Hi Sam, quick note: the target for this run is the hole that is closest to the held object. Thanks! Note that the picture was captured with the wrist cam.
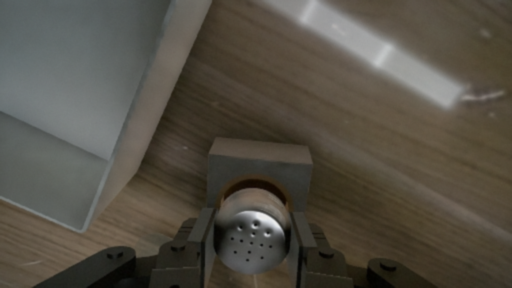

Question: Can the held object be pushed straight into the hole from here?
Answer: No. Tilt the held object's rear end 10° away from the camera, pivoting on its leading end. Move the held object 3.7 mm away from the camera. Then slide it straight in.

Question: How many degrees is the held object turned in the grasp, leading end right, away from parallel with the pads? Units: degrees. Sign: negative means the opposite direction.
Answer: +1
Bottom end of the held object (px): (252, 221)
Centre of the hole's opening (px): (254, 209)
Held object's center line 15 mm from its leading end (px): (251, 236)
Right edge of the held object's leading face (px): (288, 224)
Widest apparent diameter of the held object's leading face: 71 px
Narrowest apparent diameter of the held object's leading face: 66 px
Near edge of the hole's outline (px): (256, 178)
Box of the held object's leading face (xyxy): [217, 188, 288, 254]
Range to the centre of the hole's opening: 17.7 cm
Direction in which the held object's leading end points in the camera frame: [0.02, -0.20, 0.98]
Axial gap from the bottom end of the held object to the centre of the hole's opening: 17.0 mm
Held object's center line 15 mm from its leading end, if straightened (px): (251, 242)
